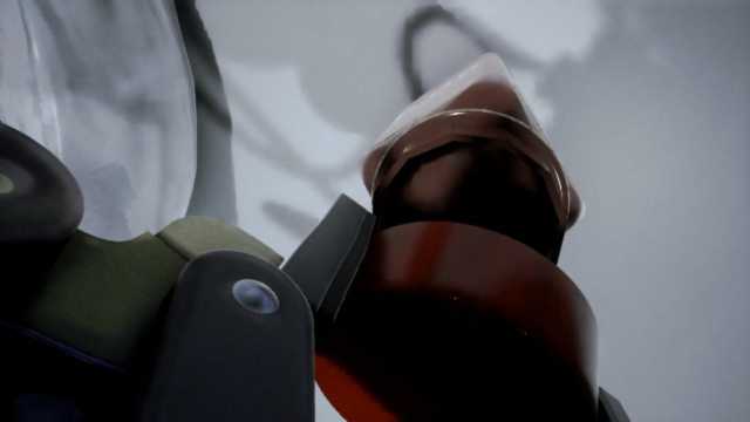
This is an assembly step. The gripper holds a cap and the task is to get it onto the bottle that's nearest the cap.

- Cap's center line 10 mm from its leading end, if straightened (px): (454, 364)

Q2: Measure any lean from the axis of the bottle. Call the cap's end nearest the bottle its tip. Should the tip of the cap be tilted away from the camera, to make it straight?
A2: Yes
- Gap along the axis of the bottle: 18 mm
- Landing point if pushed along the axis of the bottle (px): (461, 276)
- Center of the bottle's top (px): (464, 229)
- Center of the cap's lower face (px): (457, 327)
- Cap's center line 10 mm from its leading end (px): (443, 374)
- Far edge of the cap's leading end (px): (454, 406)

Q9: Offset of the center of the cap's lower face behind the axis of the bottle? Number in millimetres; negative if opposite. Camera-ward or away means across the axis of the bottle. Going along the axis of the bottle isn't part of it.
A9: 10

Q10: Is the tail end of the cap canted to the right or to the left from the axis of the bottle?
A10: Left

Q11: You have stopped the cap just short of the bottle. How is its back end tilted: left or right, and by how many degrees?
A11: Left, 9°
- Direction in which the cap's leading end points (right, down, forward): [0.34, -0.54, 0.77]
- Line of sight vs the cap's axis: 48 deg
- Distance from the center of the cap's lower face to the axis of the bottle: 10 mm
